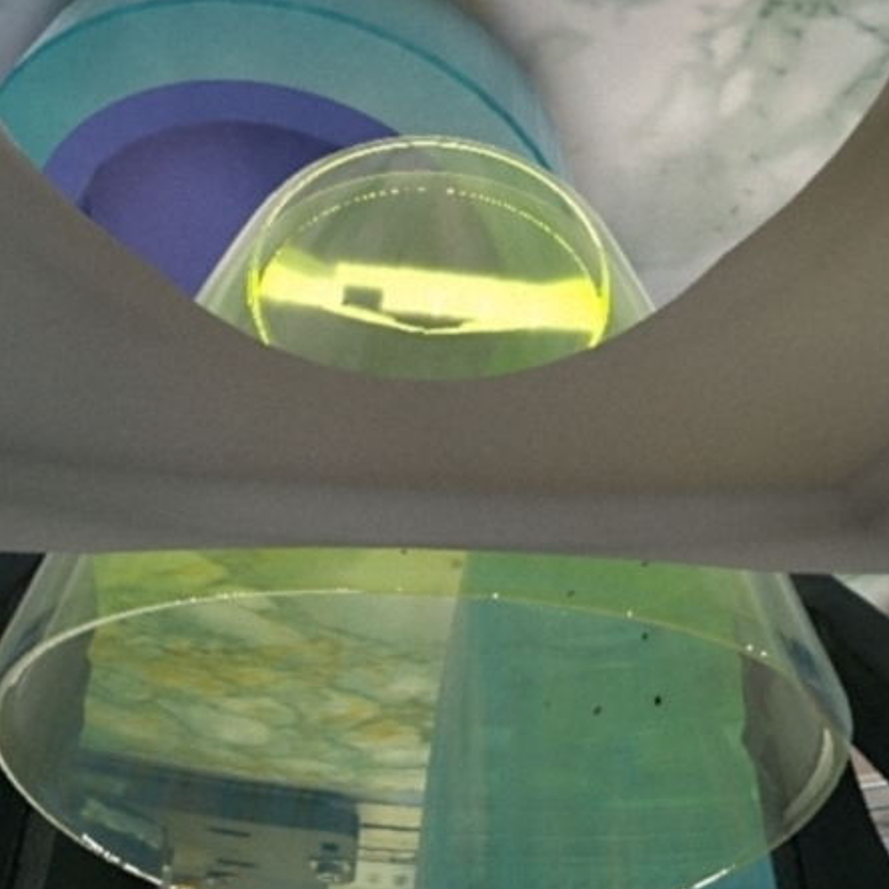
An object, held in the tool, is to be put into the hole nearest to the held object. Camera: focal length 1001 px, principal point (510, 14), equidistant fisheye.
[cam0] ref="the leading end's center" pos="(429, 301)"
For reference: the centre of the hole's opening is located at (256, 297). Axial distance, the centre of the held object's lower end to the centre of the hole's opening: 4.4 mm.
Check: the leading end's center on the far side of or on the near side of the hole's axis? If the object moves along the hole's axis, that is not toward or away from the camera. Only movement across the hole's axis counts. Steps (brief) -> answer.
Leading end at (429, 301), hole at (256, 297)
Gap along the axis ≈ 4.4 mm
Pushed straight in, it lands at (430, 281)
Its miss has a component of 46.9 px to the near side
Scale that way ≈ 5.05 px/mm
Offset = 46.9 / 5.05 = 9.3 mm
Answer: near side
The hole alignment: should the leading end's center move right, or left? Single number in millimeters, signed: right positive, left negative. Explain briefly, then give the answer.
Leading end at (429, 301), hole at (256, 297)
Gap along the axis ≈ 4.4 mm
Pushed straight in, it lands at (430, 281)
Its miss has a component of 168.9 px right
Scale that way ≈ 6.75 px/mm
Offset = 168.9 / 6.75 = 25.0 mm
Answer: -25.0
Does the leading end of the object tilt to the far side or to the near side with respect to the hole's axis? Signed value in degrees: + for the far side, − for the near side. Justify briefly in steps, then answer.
If it were straight, the object would be seen about 41° from end-on
It's seen about 36° from end-on
Its back end leans 41 - 36 = 5° to the near side, so its leading end points to the far side
Answer: 5
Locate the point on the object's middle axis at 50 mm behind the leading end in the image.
(417, 577)
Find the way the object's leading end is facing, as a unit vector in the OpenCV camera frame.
[-0.04, -0.34, 0.94]
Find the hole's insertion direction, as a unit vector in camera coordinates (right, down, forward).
[-0.03, -0.41, 0.91]
